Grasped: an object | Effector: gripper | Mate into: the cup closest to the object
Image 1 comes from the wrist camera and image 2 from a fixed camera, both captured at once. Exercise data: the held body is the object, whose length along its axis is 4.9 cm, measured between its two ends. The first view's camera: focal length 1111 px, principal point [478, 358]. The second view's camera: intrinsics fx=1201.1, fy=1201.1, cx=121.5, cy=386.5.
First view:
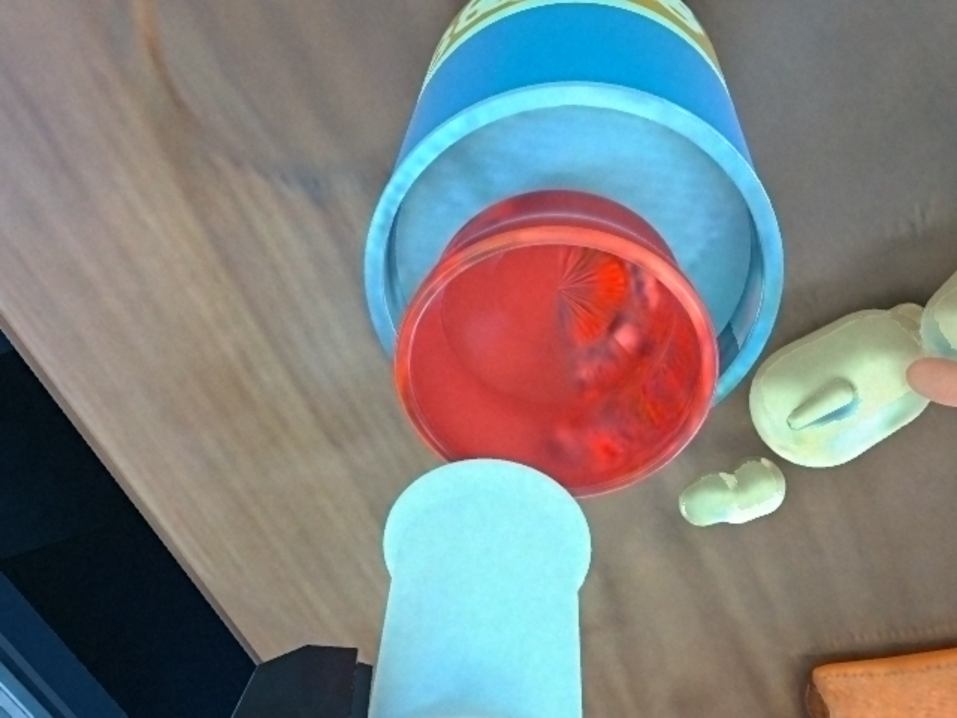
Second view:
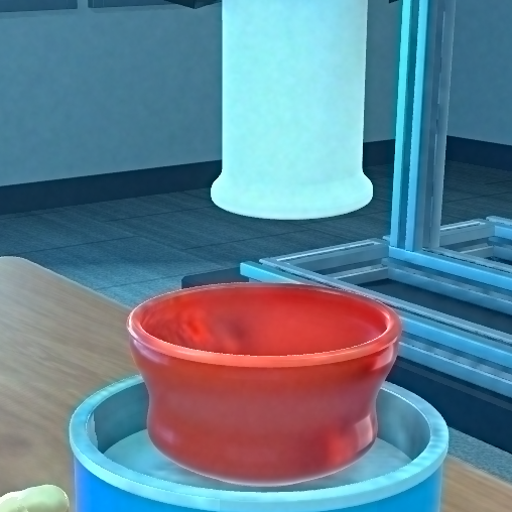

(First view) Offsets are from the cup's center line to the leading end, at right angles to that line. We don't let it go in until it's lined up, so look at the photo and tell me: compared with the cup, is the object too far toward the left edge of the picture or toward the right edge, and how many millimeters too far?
Toward the left edge, 8.1 mm

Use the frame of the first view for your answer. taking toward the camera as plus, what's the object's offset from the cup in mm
-17.6 mm

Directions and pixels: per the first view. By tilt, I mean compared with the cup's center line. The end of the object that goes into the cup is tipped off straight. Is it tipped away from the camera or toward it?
away

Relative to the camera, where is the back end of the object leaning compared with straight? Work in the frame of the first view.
Toward the camera
